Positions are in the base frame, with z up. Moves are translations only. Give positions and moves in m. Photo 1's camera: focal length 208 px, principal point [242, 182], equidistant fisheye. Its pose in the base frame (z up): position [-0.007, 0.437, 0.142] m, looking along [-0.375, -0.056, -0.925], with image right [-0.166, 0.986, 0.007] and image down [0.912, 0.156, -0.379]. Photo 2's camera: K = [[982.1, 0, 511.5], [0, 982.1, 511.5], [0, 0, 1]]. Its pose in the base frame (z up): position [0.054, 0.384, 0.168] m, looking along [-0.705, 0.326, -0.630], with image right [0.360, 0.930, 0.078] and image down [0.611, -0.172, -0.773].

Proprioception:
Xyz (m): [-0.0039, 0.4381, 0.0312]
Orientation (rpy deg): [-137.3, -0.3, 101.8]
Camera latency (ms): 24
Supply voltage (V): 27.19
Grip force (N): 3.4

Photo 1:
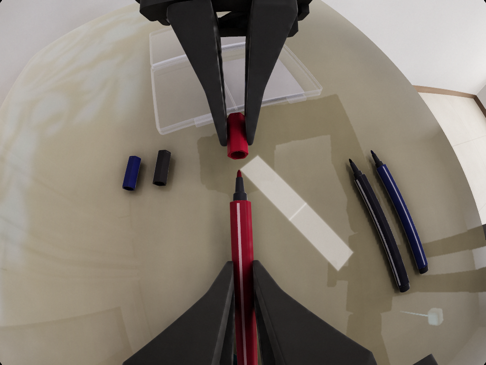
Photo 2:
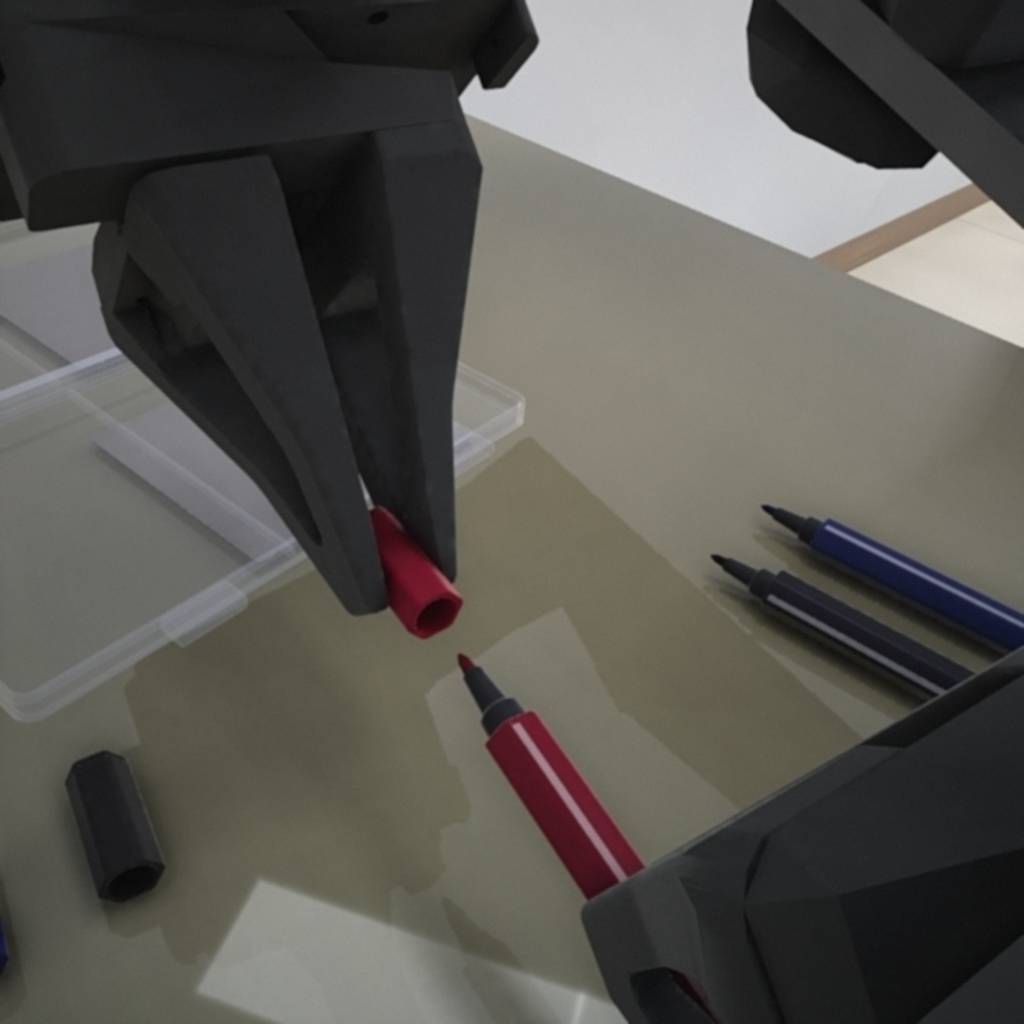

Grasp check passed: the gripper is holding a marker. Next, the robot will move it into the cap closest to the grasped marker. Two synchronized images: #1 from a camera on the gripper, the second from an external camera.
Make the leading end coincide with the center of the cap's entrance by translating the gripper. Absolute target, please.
[-0.0112, 0.4362, 0.0339]
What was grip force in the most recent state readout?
3.4 N
